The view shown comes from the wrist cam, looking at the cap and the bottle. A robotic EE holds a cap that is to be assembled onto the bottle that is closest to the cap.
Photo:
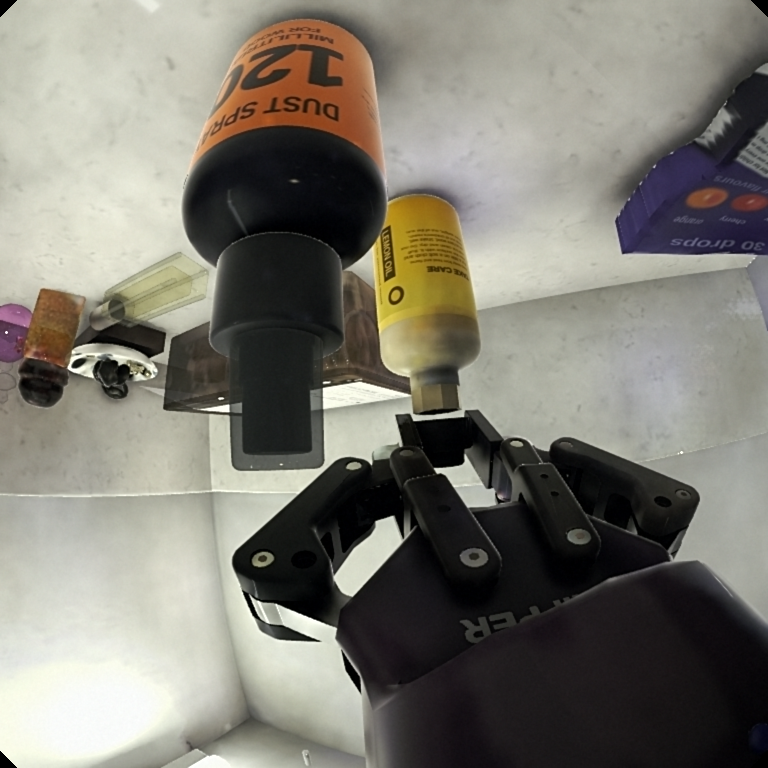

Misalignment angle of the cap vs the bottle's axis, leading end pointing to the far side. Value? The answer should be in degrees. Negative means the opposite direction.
-5

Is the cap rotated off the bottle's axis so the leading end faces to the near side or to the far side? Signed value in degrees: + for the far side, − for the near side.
-5

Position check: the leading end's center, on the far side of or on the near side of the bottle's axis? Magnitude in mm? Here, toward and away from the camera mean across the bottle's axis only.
Hard to tell from this view: somewhere between 10.0 mm to the near side and 5.0 mm to the far side. A closer look or another angle would help.
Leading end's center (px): (440, 419)
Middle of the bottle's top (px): (437, 411)
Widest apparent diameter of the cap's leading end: 62 px
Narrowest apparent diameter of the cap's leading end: 1 px
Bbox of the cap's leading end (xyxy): [409, 416, 470, 421]
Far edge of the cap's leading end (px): (440, 419)
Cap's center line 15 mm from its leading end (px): (442, 453)
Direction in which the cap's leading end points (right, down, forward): [-0.07, -0.99, 0.12]
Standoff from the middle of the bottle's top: 3.3 mm
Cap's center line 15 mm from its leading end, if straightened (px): (443, 453)
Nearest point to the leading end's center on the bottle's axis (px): (438, 419)
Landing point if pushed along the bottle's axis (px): (439, 411)
